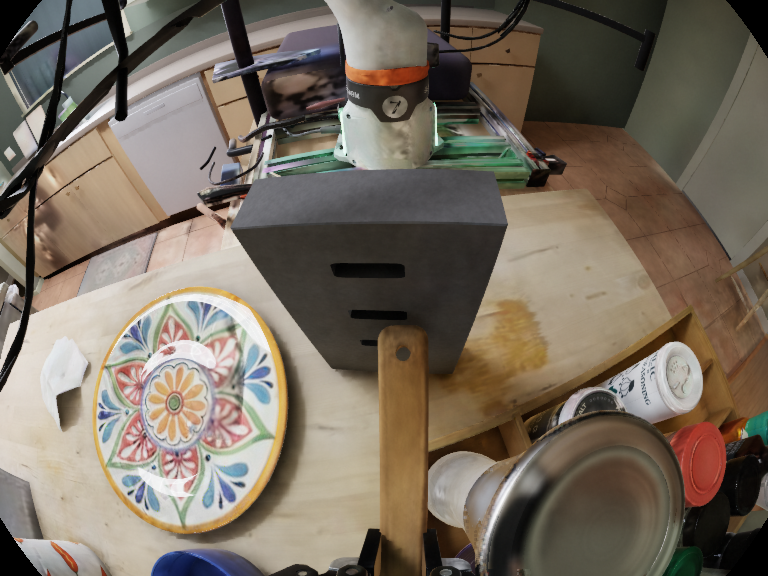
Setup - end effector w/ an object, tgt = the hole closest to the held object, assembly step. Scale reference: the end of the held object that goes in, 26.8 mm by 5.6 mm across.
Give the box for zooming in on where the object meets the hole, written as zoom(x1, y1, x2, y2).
zoom(250, 240, 510, 500)
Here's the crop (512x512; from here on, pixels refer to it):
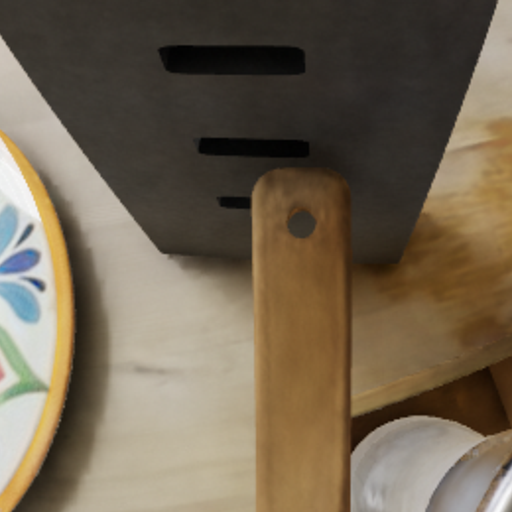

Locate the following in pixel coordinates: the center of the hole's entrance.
(251, 148)

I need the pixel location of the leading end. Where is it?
(301, 170)

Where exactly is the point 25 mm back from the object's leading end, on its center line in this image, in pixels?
(301, 260)

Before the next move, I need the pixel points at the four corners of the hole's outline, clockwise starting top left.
(191, 136), (308, 140), (309, 158), (199, 154)

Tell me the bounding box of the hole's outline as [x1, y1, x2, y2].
[191, 136, 309, 158]

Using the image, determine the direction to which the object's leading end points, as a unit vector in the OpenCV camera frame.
[0.01, -0.91, 0.41]

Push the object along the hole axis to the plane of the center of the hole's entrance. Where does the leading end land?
(302, 149)

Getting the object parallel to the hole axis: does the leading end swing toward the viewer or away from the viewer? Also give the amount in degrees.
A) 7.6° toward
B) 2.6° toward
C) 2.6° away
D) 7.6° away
D

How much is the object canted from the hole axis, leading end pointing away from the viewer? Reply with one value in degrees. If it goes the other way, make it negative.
-7.6

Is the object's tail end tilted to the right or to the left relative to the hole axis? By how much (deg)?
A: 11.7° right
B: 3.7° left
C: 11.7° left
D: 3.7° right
D

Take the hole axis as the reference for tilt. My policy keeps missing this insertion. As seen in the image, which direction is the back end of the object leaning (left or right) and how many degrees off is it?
Right, 3.7 degrees
